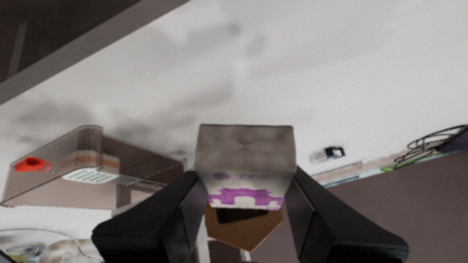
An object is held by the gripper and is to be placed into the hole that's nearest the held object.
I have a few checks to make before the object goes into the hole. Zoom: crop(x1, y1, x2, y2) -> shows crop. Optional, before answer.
crop(160, 123, 300, 263)
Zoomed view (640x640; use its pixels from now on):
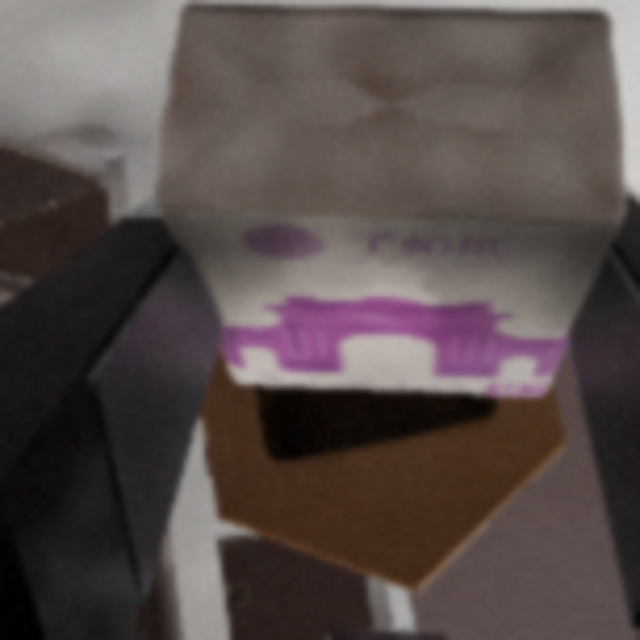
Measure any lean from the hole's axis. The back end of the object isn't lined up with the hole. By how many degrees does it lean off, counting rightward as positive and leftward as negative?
+2.5°
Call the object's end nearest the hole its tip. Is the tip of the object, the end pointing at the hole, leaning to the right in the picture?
No
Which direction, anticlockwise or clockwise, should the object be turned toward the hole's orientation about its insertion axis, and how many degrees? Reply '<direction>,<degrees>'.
anticlockwise,13.5
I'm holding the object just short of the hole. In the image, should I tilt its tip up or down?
Up
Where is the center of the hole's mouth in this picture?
(371, 376)
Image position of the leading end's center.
(390, 312)
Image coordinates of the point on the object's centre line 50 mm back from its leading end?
(390, 195)
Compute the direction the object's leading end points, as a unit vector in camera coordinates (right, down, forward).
[0.04, 0.51, 0.86]
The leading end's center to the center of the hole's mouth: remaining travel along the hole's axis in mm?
Hard to tell from nearly end-on: roughly 67 to 96 mm. A look from the side would help.
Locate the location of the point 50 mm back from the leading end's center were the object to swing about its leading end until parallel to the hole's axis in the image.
(374, 234)
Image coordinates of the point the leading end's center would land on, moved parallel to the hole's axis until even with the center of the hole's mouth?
(404, 381)
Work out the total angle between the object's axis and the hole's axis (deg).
6.6°
